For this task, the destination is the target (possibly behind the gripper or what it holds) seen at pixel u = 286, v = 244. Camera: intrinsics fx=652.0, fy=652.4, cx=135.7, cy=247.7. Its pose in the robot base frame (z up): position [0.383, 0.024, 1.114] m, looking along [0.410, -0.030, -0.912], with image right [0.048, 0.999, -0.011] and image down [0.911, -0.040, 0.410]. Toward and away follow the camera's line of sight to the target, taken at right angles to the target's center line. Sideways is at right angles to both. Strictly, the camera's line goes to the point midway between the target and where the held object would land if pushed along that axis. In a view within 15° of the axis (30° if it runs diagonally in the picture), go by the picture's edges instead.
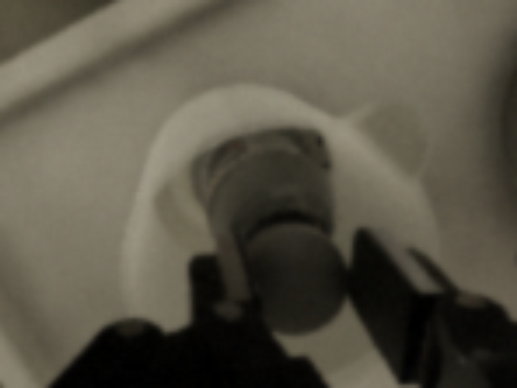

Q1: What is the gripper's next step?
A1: Tilt the held part's rear end 6.0 degrees to the left and 12.6 degrees further from the camera, pivoting on its leading end. Shift the held part 3.3 mm to the right and 4.6 mm nearer to the camera. Then guide it straight on.
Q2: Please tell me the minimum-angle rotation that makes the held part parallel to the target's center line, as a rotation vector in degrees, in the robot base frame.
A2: [0, 14, 0]
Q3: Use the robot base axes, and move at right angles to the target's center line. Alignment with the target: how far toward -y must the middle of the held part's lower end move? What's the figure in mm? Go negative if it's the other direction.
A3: -1.0
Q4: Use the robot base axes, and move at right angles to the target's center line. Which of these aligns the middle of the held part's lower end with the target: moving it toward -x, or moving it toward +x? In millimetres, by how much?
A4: -x, 5.6 mm
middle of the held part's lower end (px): [288, 277]
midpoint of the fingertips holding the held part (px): [294, 266]
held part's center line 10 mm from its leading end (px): [297, 286]
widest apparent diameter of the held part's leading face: 113 px
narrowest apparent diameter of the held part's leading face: 107 px
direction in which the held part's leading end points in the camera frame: [0.02, -0.18, 0.98]
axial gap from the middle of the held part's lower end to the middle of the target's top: 9.2 mm
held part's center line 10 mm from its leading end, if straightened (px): [296, 295]
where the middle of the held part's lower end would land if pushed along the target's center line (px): [282, 262]
